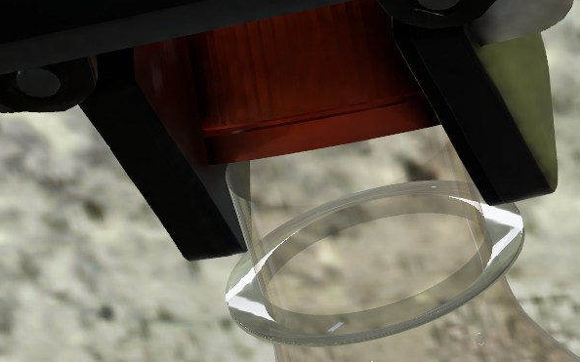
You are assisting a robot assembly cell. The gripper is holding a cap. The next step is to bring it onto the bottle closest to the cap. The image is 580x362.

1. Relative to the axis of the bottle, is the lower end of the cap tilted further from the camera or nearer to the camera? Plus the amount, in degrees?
22° nearer

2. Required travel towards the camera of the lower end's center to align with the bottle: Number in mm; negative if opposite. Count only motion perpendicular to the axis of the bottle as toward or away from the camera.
0.4

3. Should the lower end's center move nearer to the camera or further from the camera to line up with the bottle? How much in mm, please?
0.4 mm nearer

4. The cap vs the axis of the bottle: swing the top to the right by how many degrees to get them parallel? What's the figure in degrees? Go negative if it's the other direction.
-6

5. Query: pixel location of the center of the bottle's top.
(372, 252)

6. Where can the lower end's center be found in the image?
(344, 138)

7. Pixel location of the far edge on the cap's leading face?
(336, 134)

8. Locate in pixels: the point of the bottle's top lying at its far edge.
(353, 189)

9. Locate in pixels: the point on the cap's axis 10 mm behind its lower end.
(327, 45)

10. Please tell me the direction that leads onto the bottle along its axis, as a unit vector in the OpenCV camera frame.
[0.25, 0.86, 0.43]

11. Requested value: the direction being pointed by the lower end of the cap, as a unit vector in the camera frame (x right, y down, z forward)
[0.18, 0.98, 0.06]

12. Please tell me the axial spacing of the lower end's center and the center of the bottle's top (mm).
13.6

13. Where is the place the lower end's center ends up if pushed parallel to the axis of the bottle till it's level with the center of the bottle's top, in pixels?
(377, 249)

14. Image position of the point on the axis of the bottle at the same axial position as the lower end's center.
(338, 142)
